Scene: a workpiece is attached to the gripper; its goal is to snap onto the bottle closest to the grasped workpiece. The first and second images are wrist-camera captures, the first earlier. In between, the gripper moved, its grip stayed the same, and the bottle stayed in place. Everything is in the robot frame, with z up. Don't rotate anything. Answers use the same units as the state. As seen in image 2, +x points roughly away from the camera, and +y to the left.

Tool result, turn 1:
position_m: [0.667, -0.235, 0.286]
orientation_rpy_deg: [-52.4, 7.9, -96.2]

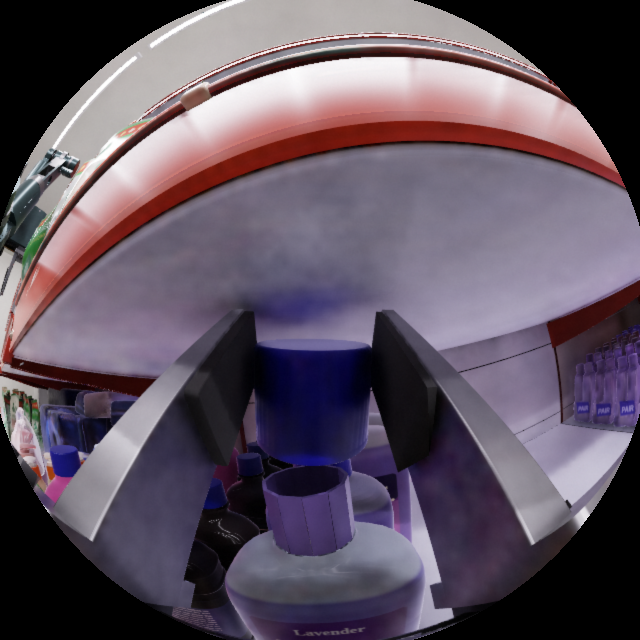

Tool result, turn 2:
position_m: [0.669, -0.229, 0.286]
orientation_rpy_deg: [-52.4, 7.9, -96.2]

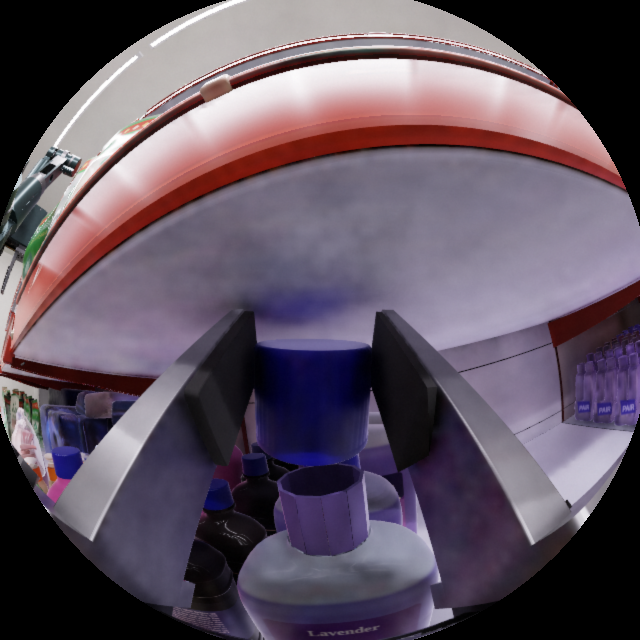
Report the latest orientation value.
[-52.4, 7.9, -96.2]
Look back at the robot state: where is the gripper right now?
[0.669, -0.229, 0.286]
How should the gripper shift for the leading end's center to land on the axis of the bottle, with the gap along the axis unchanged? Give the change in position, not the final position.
[0.003, -0.001, 0.000]
